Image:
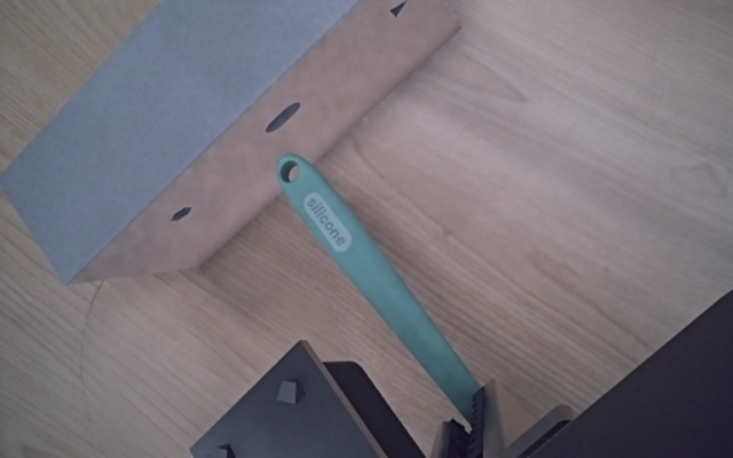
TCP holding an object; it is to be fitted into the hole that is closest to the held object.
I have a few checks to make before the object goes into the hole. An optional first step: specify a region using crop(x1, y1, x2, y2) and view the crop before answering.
crop(150, 30, 390, 270)
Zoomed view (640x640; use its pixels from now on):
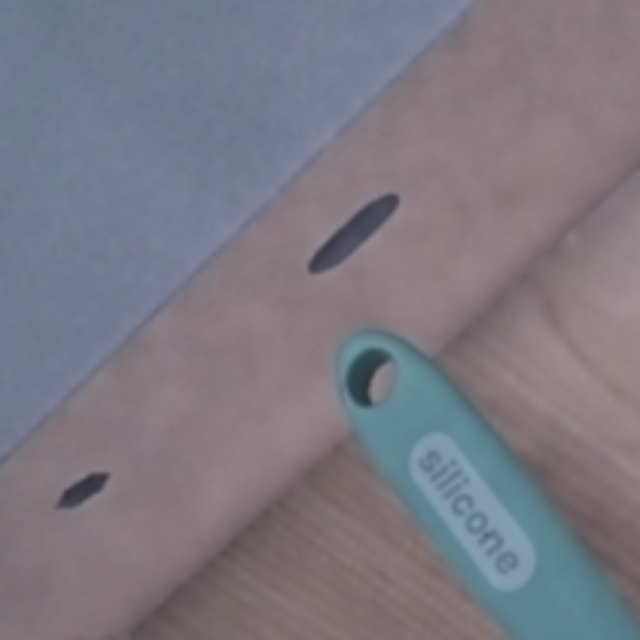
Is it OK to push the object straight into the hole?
Not yet. Tilt the object's rear end 15° away from the camera, pivoting on its leading end. Move the object 9 mm right and 5 mm away from the camera. Then push it straight in.
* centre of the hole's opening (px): (354,234)
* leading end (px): (351,341)
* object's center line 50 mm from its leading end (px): (568,620)
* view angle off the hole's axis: 68°
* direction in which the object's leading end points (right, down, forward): [-0.57, -0.70, 0.43]
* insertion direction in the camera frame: [-0.60, -0.78, 0.18]
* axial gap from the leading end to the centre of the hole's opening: 14 mm
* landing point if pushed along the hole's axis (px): (291,263)
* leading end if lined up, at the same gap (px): (413,310)
